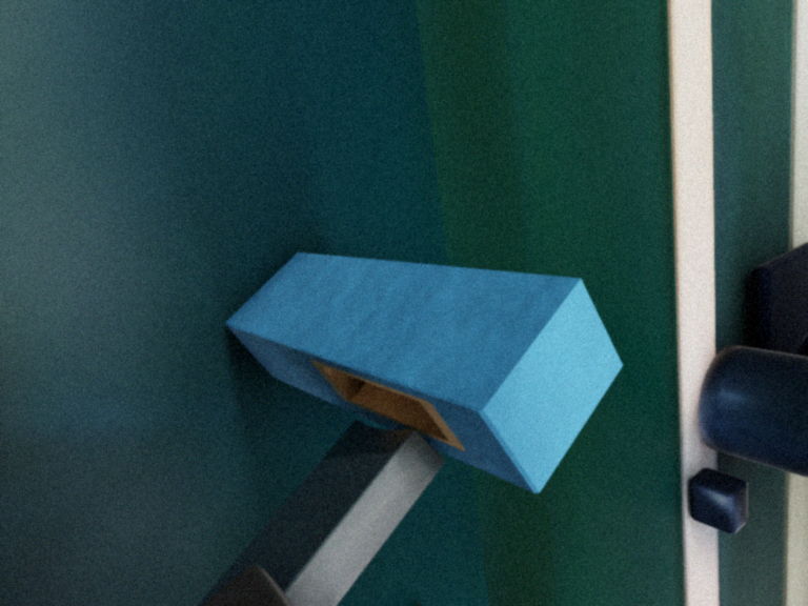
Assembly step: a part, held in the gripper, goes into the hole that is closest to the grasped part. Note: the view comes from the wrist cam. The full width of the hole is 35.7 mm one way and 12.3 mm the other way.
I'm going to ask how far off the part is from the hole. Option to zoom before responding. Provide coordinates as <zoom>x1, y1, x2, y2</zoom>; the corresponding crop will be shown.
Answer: <zoom>300, 296, 610, 606</zoom>
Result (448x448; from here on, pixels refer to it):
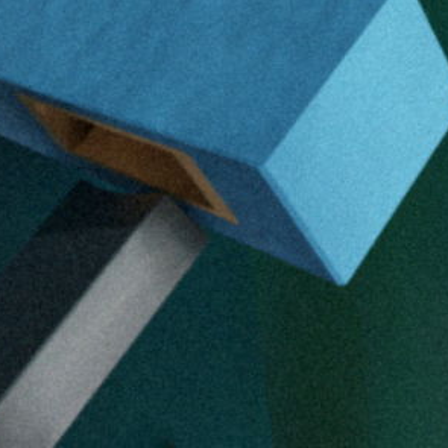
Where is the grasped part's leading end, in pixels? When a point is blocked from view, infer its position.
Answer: (140, 204)
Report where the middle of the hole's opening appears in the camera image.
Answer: (115, 151)
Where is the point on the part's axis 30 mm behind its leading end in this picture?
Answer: (10, 365)
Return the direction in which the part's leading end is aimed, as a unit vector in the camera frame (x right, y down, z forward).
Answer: [0.62, -0.69, 0.37]
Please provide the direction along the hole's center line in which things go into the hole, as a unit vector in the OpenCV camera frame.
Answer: [0.61, -0.69, 0.39]
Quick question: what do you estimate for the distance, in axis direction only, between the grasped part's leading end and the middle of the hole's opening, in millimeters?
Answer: 1.1 mm
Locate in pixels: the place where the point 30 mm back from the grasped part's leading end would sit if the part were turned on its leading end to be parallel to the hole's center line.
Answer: (11, 366)
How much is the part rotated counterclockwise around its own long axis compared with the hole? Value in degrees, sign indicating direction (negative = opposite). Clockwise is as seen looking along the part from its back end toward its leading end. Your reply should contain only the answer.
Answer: 18
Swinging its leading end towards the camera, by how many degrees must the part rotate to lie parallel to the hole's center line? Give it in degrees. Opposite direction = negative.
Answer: -1
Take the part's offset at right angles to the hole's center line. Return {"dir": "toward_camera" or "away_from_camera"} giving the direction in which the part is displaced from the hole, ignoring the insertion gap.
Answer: {"dir": "away_from_camera"}
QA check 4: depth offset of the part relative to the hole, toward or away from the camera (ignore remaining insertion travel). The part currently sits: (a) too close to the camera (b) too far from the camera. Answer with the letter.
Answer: b
